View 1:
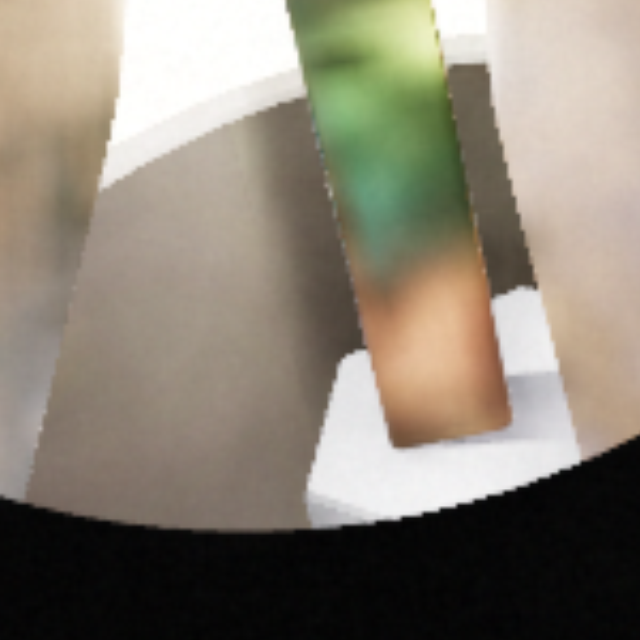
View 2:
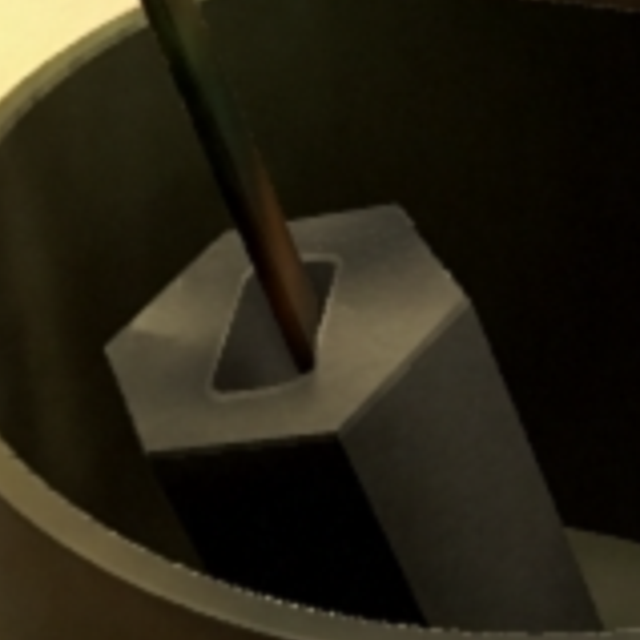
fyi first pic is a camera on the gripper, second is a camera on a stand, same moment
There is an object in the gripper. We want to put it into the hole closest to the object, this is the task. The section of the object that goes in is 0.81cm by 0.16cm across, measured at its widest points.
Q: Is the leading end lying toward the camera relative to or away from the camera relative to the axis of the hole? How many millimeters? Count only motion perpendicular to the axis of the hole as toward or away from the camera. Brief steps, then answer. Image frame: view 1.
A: View 1: leading end at x=453, y=437, hole at x=504, y=407
View 2: leading end at x=309, y=339, hole at x=275, y=323
Let g be the gap along the axis, d the offset away from view 1's camera, and s the offset to the right in view 1
s ≈ -3.6 mm
In view 1 it looks -1.2 mm out along the axis: 0.81 g + 0.59 d + 0.01 s = -1.2
In view 2 it looks 1.6 mm across the axis (right is positive): -0.96 d + 0.27 s = 1.6
Solving: g = 0.5 mm, d = -2.7 mm
Final answer: Toward, 2.7 mm
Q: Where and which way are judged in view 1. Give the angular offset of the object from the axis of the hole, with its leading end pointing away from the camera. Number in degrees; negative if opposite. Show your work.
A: If it were straight, the object would be seen about 53° from end-on
It's seen about 50° from end-on
Its rear end leans 53 - 50 = 3° toward the camera, so its leading end points away from the camera
Final answer: 3
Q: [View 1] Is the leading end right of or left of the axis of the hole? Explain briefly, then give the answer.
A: Leading end at x=453, y=437, hole at x=504, y=407
Gap along the axis ≈ 0.5 mm
Pushed straight in, it lands at x=454, y=443
Its miss has a component of 55.7 px left
Scale that way ≈ 15.64 px/mm
Offset = 55.7 / 15.64 = 3.6 mm
Final answer: Left
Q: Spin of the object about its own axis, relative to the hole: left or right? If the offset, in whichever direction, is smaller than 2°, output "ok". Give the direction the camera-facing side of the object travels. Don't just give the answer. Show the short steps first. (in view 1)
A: Across its leading end, its midline runs from x=391, y=450 to x=515, y=425
Matched to the hole, that would run from x=391, y=442 to x=515, y=433
So it's rolled about 10° right
Final answer: Right
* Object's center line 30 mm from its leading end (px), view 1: x=364, y=36
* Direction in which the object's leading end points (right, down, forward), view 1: [0.13, 0.86, 0.49]
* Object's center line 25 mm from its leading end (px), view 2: x=189, y=41
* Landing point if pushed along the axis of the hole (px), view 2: x=311, y=344
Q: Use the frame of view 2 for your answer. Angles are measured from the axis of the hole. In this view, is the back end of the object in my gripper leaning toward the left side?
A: No
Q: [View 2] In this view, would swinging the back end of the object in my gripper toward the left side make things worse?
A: No
